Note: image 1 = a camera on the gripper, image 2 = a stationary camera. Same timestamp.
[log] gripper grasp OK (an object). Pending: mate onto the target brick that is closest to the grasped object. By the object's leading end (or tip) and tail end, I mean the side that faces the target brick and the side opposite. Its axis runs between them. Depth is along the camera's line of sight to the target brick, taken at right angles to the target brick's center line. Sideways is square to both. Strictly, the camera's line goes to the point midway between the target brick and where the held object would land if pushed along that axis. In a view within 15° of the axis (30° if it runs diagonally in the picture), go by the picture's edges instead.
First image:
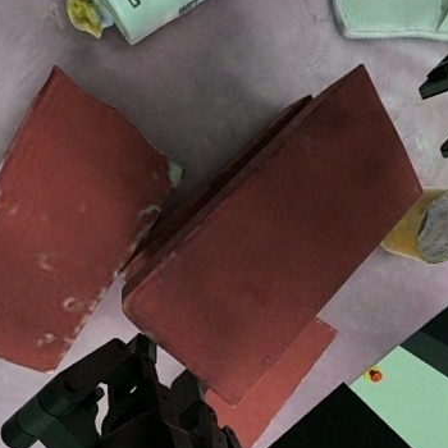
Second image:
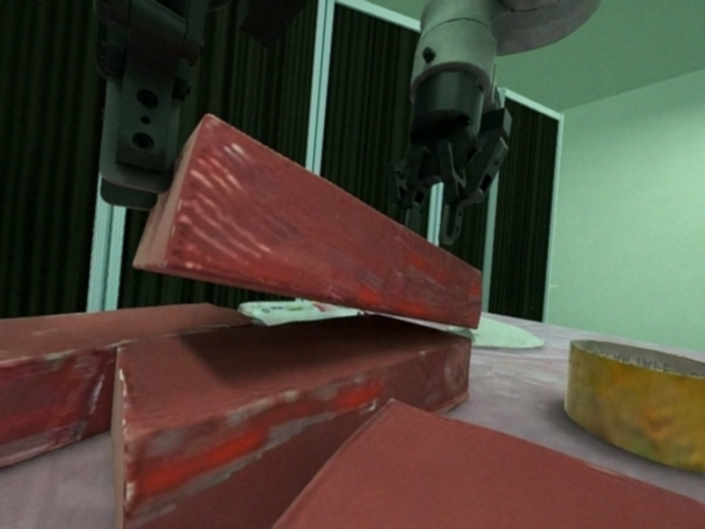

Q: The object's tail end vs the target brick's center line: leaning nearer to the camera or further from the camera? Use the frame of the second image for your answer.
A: Further

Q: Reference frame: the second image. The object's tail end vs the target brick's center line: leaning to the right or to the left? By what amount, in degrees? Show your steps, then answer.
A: Leading end at (338, 304)
50 mm back along its center line: (350, 241)
If it were straight, that would be at (343, 238)
The difference has a component of 6.8 px to the right
At about 1.31 px/mm, that's 6.8 / 1.31 = 5.2 mm
Its tail end leans asin(5.2 / 50) = 6° that way, so its leading end points to the left
So: 6° right

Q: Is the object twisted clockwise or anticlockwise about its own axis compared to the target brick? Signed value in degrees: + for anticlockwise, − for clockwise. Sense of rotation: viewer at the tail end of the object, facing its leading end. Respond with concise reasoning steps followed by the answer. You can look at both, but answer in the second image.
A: Across its leading end, its midline runs from (141, 267) to (422, 320)
Matched to the target brick, that would run from (141, 267) to (424, 321)
So it's rolled about 1° anticlockwise
So: 1

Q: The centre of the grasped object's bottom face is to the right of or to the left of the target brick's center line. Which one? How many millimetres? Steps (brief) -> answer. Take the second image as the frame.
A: Leading end at (338, 304), target brick at (328, 337)
Gap along the axis ≈ 25.3 mm
Pushed straight on, it lands at (335, 338)
Its miss has a component of 7.6 px to the right
Scale that way ≈ 1.33 px/mm
Offset = 7.6 / 1.33 = 5.7 mm
So: 5.7 mm right

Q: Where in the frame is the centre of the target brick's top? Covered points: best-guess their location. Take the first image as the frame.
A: (248, 232)

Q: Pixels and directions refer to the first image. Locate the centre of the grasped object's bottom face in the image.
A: (263, 238)

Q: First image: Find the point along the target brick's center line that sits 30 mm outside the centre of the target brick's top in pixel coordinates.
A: (259, 238)

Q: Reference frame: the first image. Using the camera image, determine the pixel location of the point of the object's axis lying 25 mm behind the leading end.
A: (278, 238)

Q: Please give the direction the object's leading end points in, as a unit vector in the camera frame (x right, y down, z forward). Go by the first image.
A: [-0.34, -0.17, 0.93]

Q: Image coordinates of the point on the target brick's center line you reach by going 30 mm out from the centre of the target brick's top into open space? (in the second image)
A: (331, 297)

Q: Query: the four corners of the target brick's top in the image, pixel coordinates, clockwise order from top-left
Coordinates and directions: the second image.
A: (116, 337), (376, 312), (474, 337), (125, 443)

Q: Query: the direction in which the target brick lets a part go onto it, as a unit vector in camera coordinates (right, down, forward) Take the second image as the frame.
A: [-0.08, 1.00, 0.00]

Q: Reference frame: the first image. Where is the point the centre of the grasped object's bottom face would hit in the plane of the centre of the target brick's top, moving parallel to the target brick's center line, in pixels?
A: (253, 233)

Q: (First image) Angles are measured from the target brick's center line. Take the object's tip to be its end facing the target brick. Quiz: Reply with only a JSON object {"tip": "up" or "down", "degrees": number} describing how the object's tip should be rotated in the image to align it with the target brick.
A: {"tip": "up", "degrees": 11}

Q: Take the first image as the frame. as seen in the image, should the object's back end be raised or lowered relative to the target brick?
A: it should be lowered.
